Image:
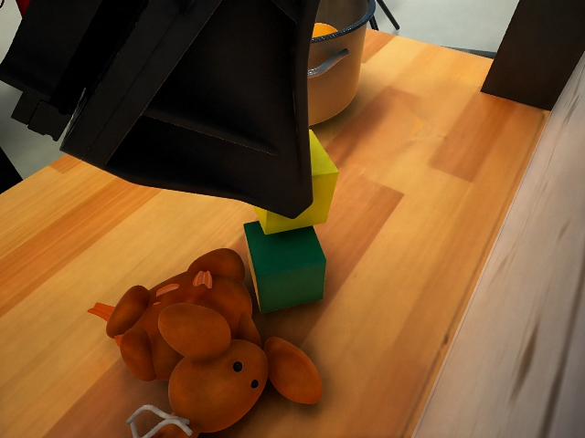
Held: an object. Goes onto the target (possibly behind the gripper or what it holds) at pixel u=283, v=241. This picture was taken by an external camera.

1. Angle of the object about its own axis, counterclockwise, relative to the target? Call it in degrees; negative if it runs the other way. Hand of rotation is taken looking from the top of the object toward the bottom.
6
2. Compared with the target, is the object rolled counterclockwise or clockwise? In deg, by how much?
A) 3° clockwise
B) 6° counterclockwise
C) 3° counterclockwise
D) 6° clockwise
B
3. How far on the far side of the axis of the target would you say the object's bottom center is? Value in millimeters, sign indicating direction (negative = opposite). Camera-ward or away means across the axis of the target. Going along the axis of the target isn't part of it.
18
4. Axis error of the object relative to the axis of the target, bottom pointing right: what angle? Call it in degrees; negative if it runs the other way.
-7
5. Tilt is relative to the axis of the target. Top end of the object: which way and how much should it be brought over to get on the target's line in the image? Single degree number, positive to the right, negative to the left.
-7°
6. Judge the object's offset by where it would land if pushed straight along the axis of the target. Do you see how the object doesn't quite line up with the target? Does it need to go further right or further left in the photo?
It needs to go further left.
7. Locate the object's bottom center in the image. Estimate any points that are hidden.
[285, 205]
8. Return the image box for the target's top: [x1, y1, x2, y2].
[242, 210, 327, 276]
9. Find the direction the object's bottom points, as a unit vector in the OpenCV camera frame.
[-0.11, 0.68, 0.72]
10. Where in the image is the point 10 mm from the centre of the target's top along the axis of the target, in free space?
[282, 225]
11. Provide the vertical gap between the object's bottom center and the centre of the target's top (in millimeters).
3 mm
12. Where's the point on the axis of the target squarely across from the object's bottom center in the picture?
[283, 236]
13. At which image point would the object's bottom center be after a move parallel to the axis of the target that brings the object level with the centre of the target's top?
[285, 210]
